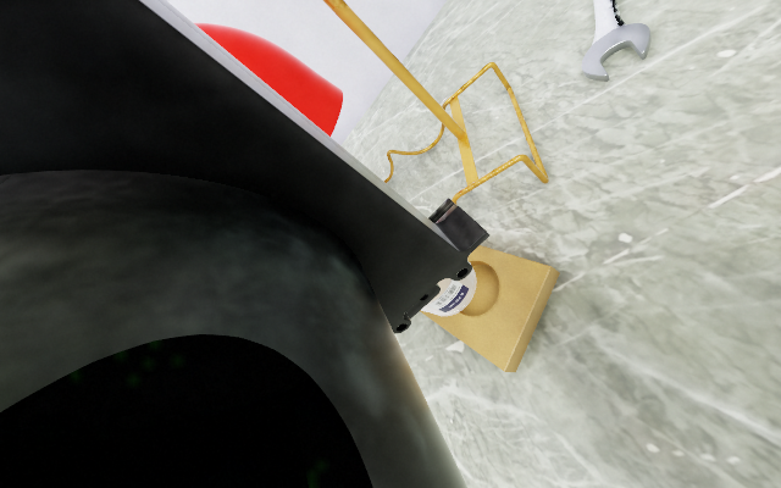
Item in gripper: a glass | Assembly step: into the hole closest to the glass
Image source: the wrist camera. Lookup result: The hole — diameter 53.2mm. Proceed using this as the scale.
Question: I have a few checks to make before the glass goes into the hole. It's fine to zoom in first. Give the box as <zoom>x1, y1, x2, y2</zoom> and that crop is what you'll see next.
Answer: <zoom>400, 220, 540, 360</zoom>
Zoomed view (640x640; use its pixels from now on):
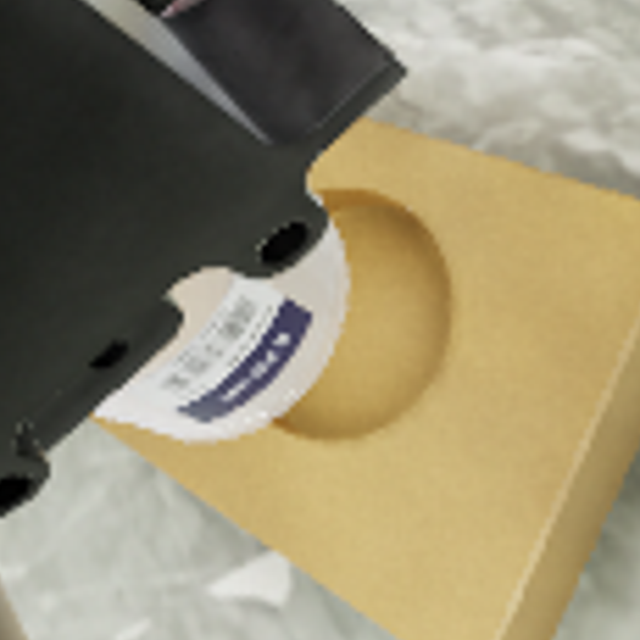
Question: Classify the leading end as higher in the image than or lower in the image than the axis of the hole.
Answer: Lower
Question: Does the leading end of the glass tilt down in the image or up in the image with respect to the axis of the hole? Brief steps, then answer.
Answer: Leading end at [219, 304]
10 mm back along its center line: [187, 282]
If it were straight, that would be at [184, 290]
The difference has a component of 8.3 px up in the image
At about 5.92 px/mm, that's 8.3 / 5.92 = 1.4 mm
Its back end leans asin(1.4 / 10) = 8° that way, so its leading end points down in the image
Answer: Down
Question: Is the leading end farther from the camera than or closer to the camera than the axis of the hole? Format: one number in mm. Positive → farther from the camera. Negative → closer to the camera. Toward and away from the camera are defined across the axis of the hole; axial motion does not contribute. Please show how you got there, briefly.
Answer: Leading end at [219, 304], hole at [327, 310]
Gap along the axis ≈ 48.1 mm
Pushed straight in, it lands at [363, 358]
Its miss has a component of 50.2 px closer to the camera
Scale that way ≈ 4.46 px/mm
Offset = 50.2 / 4.46 = 11.3 mm
Answer: -11.3
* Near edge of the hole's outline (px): [444, 355]
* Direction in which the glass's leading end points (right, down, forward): [0.68, 0.45, 0.58]
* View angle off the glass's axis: 39°
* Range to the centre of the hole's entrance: 25.7 cm
